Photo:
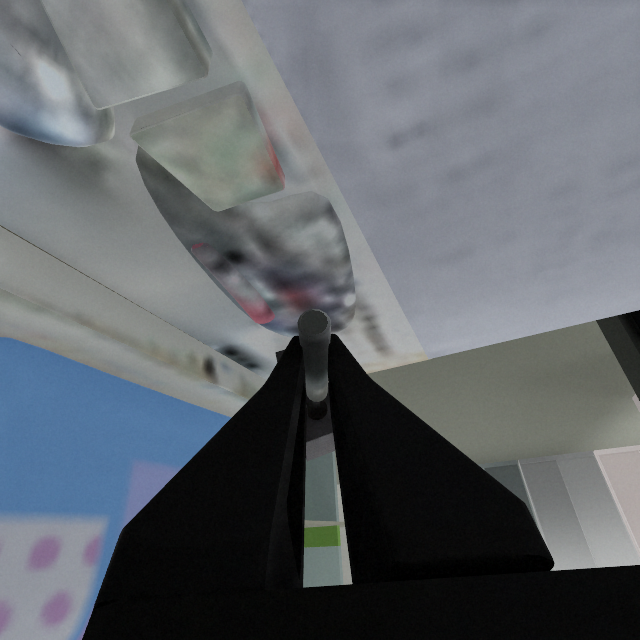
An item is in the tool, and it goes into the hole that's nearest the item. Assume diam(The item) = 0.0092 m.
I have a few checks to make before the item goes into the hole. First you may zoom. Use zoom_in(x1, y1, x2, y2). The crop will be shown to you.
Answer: zoom_in(280, 340, 380, 440)
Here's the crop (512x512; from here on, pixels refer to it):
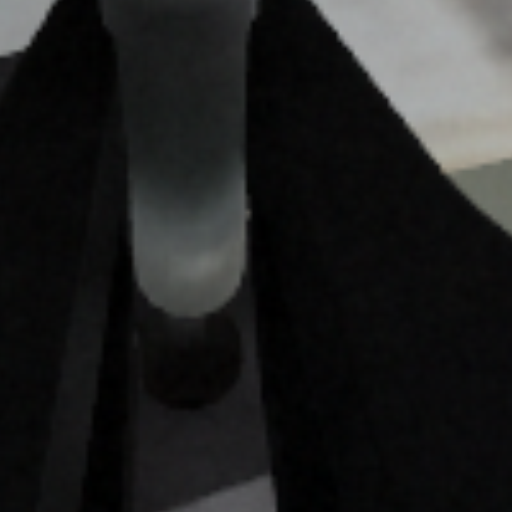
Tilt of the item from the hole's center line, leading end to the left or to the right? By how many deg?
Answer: Right, 1°
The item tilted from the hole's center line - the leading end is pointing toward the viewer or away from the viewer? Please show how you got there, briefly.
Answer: If it were straight, the item would be seen about 20° from end-on
It's seen about 16° from end-on
Its tail end leans 20 - 16 = 4° toward the viewer, so its leading end points away from the viewer
Final answer: Away
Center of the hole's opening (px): [187, 353]
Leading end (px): [189, 266]
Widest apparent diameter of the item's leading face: 108 px
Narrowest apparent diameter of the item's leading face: 104 px
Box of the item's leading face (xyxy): [135, 214, 242, 320]
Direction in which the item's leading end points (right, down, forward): [0.00, 0.47, 0.88]
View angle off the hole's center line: 18°
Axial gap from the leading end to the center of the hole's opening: 15.3 mm
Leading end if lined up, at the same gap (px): [186, 295]
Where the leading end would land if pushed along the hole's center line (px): [189, 326]
